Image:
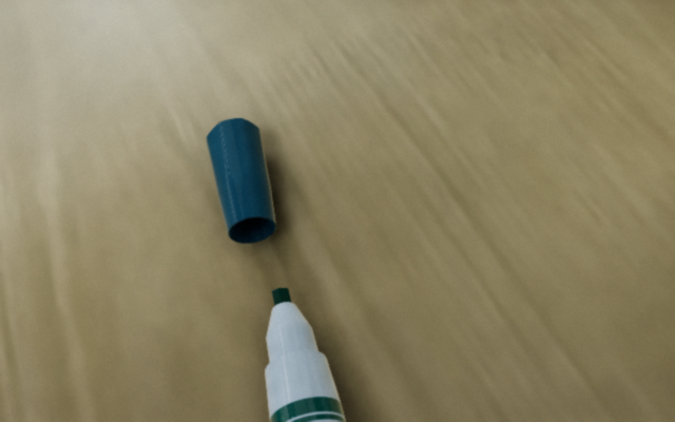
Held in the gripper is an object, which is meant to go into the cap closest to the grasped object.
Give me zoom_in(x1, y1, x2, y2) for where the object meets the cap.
zoom_in(130, 150, 360, 380)
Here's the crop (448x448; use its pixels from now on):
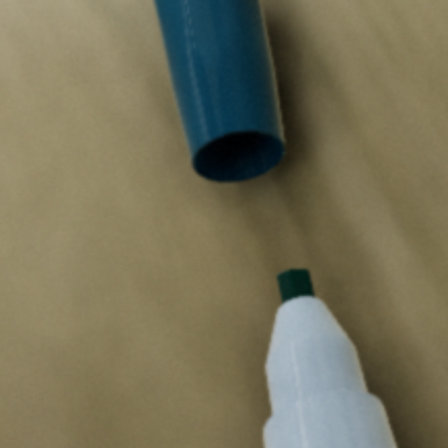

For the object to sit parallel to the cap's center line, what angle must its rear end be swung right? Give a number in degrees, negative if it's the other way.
0

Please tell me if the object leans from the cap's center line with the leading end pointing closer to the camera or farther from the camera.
farther

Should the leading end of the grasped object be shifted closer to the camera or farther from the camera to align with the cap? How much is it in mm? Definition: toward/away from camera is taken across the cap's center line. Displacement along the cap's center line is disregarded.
0 mm
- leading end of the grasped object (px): (288, 268)
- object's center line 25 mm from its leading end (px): (322, 428)
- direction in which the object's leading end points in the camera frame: [-0.23, -0.74, 0.63]

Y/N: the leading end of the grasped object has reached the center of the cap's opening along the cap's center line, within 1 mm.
no
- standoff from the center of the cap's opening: 19 mm
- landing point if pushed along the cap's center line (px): (264, 152)
